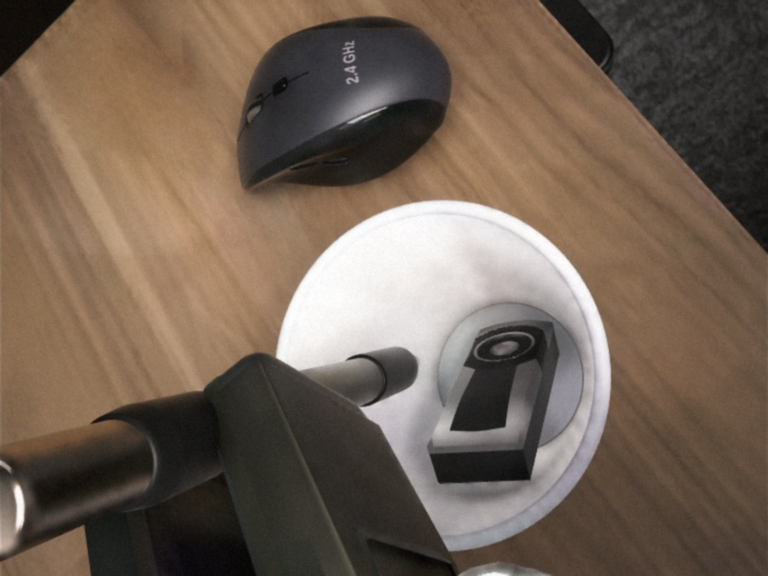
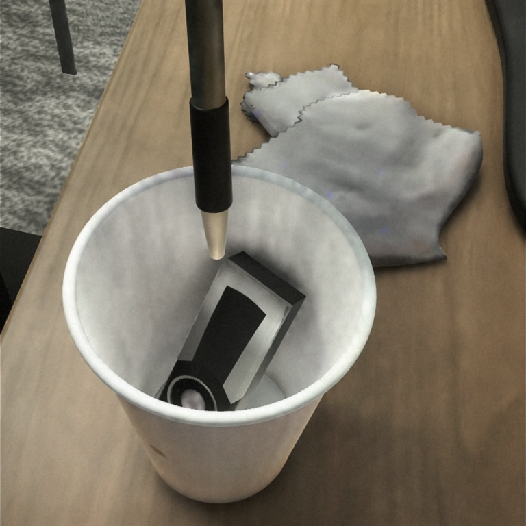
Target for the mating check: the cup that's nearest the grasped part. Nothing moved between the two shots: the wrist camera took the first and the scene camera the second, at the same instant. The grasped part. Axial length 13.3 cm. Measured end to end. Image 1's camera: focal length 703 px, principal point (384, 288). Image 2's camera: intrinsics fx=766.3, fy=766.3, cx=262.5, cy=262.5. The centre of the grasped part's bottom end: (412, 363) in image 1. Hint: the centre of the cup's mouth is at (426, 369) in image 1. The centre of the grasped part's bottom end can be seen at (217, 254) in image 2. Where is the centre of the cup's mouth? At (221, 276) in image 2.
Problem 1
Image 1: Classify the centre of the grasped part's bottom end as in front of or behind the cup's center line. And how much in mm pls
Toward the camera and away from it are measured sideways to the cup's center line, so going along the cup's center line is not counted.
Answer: in front, 0.3 mm
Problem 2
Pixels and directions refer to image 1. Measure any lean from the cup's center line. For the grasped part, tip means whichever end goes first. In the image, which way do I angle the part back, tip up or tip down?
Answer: Tip down
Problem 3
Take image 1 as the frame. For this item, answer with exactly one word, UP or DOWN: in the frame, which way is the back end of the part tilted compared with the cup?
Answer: DOWN
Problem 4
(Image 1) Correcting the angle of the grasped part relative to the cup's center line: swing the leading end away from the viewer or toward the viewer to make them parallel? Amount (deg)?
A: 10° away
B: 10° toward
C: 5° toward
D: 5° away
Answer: B
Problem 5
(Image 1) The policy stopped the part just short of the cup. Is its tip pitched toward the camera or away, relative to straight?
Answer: Its tip is pitched away from the camera.
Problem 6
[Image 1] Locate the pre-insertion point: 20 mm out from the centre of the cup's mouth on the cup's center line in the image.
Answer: (398, 367)
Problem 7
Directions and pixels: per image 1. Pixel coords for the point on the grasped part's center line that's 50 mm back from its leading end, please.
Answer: (358, 381)
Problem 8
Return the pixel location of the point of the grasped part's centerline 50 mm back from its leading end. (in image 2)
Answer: (208, 94)
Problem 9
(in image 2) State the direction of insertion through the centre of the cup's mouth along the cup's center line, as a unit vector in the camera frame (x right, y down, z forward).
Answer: [-0.05, 0.58, 0.81]
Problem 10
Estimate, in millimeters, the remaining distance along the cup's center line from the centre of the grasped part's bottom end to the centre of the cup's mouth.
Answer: 11.6 mm
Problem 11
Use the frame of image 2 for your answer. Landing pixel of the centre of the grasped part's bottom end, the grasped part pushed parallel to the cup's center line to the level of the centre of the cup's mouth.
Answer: (216, 278)
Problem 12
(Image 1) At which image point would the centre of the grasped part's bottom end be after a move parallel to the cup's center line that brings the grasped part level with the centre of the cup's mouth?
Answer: (427, 364)
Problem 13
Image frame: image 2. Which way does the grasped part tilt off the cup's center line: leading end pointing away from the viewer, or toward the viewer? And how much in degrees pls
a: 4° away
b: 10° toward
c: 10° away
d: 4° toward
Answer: b
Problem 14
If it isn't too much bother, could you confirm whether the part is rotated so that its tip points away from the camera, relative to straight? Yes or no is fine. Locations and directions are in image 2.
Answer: No
